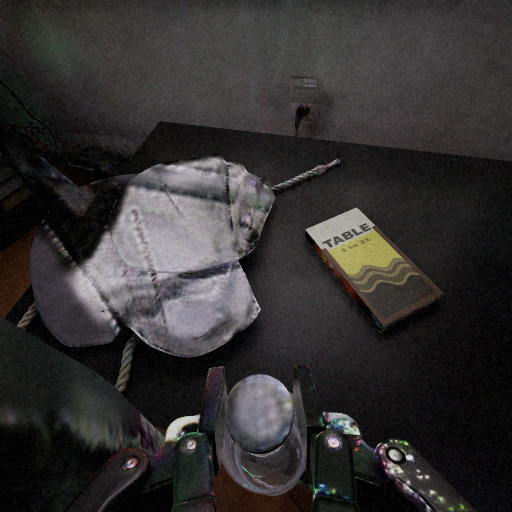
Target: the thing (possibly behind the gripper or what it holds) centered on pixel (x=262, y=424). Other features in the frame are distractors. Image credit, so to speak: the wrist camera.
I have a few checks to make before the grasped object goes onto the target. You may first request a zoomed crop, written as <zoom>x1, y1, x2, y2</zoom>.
<zoom>170, 340, 340, 510</zoom>
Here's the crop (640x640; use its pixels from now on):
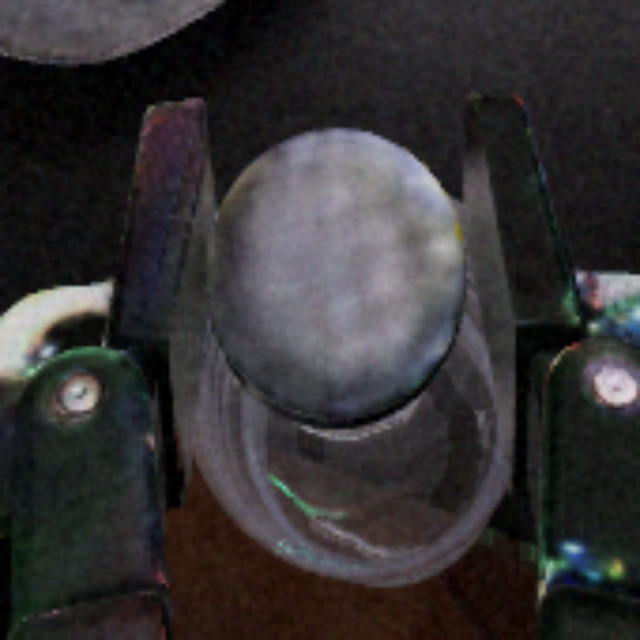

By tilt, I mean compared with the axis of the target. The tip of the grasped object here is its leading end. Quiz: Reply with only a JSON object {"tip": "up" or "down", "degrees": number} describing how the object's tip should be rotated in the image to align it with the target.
{"tip": "down", "degrees": 8.1}

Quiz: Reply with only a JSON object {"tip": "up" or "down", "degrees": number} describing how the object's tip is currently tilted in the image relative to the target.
{"tip": "up", "degrees": 8.1}

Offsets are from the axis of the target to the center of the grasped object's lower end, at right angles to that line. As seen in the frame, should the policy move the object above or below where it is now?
Above

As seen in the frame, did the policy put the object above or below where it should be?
Below

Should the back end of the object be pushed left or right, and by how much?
Left, 3.3°

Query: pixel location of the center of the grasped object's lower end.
[335, 278]

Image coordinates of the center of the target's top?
[348, 317]

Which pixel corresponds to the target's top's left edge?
[227, 319]

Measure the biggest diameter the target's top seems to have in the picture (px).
269 px

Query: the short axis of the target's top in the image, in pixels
239 px

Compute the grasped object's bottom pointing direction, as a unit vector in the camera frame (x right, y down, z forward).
[0.02, 0.49, 0.87]

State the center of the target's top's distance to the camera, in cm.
21.1 cm

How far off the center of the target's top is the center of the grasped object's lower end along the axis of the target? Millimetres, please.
Unclear from nearly end-on: roughly 27 to 49 mm. A look from the side would settle it.

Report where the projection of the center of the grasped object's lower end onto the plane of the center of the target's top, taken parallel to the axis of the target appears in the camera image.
[354, 340]

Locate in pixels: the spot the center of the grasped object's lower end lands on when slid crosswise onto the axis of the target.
[328, 251]

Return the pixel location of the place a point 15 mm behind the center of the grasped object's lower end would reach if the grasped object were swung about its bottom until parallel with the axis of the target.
[326, 248]
